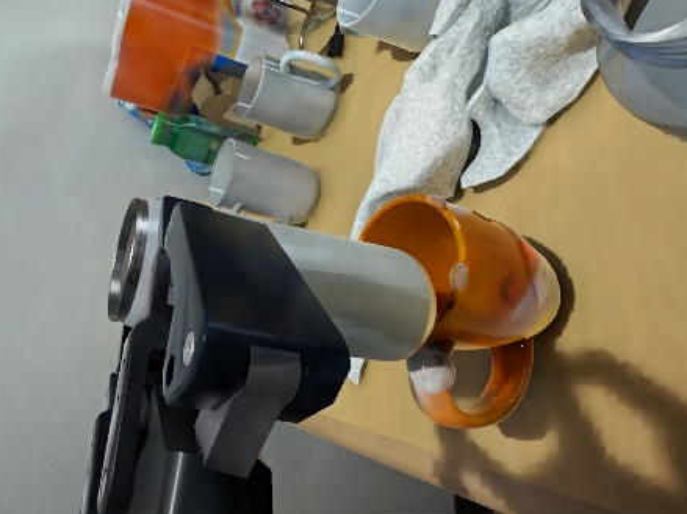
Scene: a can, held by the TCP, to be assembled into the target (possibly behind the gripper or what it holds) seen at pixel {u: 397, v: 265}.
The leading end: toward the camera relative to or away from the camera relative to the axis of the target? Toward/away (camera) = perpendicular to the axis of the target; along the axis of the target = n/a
Toward
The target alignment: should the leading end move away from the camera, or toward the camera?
Away
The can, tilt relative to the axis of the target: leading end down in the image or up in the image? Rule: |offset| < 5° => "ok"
ok
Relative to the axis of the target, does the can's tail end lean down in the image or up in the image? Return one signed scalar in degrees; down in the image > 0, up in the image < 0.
1
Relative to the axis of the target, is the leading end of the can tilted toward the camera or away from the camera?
Away
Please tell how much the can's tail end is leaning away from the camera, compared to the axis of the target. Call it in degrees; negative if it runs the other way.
-2
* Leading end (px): (400, 305)
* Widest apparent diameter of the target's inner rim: 136 px
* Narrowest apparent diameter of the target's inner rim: 102 px
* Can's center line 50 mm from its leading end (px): (319, 291)
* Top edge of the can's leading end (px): (407, 261)
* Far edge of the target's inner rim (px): (354, 258)
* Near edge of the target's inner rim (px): (456, 274)
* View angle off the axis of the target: 48°
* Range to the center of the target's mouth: 26.8 cm
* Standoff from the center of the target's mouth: 11.1 mm
